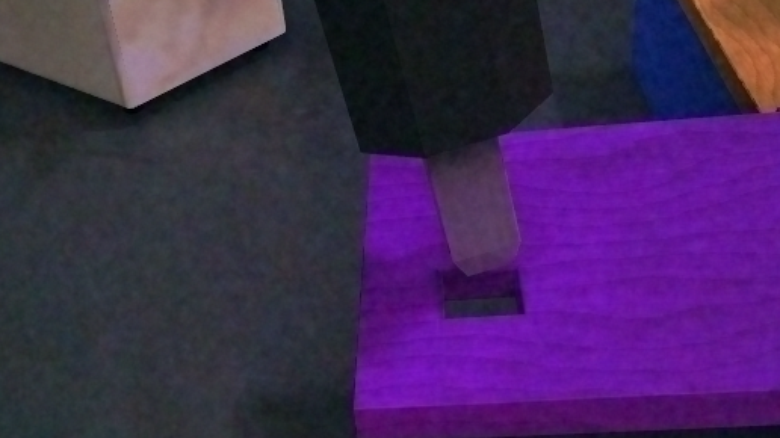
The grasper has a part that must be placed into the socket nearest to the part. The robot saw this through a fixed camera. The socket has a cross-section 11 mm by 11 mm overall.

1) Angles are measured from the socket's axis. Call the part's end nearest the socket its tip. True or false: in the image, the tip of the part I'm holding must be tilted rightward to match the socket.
False

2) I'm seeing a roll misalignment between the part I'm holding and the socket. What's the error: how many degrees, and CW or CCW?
9.3° CCW

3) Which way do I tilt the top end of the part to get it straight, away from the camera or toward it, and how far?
Toward the camera, 3.7 degrees

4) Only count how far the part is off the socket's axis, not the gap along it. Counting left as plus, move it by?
0.9 mm

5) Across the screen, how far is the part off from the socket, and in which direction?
0.9 mm to the right

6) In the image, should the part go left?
Yes

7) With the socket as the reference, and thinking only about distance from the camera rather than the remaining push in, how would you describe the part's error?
Further from the camera than the target

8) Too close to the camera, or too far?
Too far.

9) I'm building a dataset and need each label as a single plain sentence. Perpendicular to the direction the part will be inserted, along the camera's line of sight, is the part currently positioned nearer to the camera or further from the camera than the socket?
It is positioned further from the camera.
